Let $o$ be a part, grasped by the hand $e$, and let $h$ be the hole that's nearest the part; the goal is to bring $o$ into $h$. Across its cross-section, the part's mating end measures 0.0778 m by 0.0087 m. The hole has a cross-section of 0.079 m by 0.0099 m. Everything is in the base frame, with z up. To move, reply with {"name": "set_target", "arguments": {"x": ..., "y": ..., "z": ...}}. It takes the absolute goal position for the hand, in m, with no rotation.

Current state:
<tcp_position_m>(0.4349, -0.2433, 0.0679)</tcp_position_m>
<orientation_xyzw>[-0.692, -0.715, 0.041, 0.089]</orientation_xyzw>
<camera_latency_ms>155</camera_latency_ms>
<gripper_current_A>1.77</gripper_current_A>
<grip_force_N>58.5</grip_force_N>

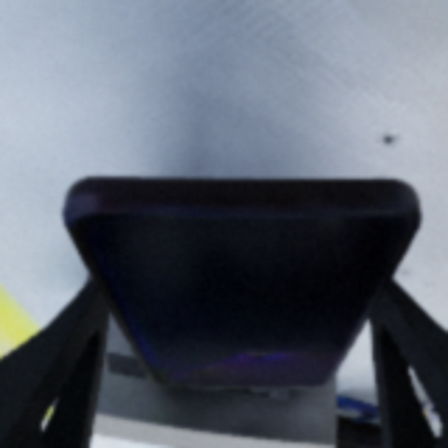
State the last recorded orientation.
[-0.692, -0.715, 0.041, 0.089]
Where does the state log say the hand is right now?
(0.4349, -0.2433, 0.0679)
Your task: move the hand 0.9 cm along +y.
{"name": "set_target", "arguments": {"x": 0.4349, "y": -0.2343, "z": 0.0679}}
